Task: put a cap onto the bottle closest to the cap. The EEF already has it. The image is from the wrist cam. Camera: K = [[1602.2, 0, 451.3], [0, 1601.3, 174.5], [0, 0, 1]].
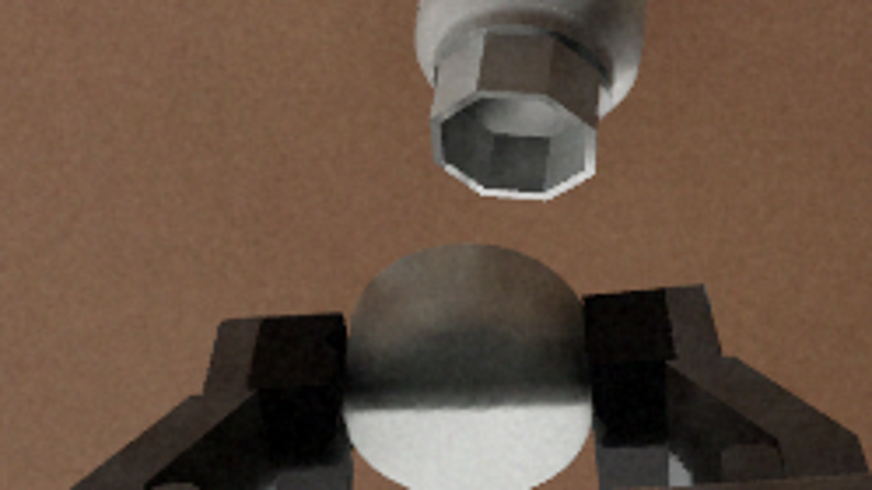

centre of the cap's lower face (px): [469, 335]
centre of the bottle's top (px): [513, 147]
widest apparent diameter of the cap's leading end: 239 px
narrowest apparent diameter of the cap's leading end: 179 px
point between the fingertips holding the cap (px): [467, 342]
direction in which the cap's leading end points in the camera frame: [0.03, -0.59, 0.81]
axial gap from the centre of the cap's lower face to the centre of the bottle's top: 33 mm
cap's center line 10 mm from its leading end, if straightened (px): [458, 405]
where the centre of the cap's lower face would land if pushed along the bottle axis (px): [500, 131]

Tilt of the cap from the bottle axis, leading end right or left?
left

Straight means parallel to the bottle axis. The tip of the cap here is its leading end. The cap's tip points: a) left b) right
a

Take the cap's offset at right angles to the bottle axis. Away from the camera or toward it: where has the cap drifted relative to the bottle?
Toward it

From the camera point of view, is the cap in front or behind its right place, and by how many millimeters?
In front, 3 mm

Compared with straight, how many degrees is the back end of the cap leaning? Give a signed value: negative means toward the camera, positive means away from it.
-16°

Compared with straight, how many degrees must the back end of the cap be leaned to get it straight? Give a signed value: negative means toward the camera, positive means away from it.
+16°
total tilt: 17 deg
